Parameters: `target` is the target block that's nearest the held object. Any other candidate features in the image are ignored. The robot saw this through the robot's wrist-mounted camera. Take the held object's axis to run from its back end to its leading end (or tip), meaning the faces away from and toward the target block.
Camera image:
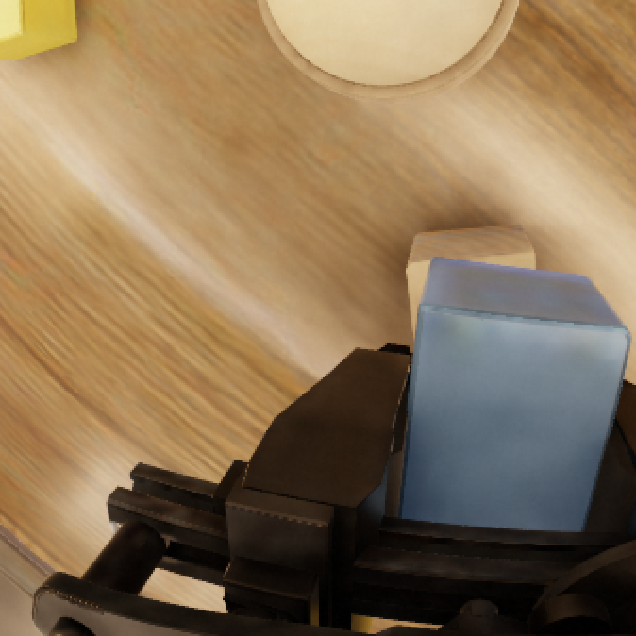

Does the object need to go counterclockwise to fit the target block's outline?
Yes

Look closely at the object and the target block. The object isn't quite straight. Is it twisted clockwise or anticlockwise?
clockwise

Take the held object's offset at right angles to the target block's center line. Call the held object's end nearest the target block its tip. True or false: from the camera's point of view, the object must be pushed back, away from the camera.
True

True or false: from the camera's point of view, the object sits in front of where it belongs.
True

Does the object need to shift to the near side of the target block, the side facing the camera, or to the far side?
far

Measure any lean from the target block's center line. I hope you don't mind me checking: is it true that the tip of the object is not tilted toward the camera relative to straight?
Yes

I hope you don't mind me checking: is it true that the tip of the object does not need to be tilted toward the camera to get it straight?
No

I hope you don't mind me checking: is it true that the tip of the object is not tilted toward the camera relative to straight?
Yes

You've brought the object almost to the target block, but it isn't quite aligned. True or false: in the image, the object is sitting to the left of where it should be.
False

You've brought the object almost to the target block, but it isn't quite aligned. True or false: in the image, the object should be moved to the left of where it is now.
True
